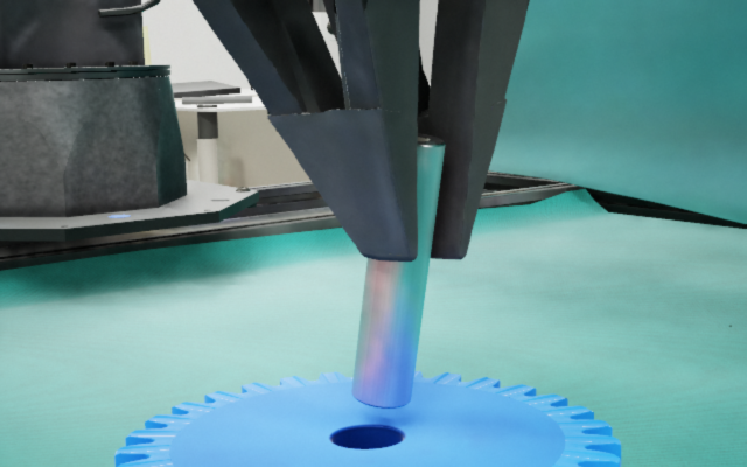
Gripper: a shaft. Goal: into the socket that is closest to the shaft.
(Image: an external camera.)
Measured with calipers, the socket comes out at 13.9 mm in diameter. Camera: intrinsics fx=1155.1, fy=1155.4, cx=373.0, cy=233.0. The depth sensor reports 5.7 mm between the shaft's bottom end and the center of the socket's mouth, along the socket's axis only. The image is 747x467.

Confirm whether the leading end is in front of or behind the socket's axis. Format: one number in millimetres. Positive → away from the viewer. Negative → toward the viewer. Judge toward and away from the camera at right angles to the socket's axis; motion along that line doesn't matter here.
8
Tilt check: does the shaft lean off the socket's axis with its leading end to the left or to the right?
left
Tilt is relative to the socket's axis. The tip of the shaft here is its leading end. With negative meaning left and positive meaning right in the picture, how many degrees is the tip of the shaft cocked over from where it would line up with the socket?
-8.0°
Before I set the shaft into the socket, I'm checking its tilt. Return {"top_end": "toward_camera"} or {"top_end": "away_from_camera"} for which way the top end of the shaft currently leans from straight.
{"top_end": "toward_camera"}
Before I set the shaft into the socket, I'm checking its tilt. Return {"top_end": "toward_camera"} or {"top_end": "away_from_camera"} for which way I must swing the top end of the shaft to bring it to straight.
{"top_end": "away_from_camera"}
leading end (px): (381, 396)
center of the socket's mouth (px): (367, 436)
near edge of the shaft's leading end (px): (381, 408)
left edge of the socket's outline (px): (331, 437)
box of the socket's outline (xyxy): [332, 424, 403, 448]
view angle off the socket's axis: 71.1°
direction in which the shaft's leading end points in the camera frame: [-0.12, 0.96, 0.26]
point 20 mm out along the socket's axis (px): (364, 337)
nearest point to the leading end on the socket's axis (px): (366, 408)
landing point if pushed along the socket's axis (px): (381, 423)
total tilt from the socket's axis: 10.3°
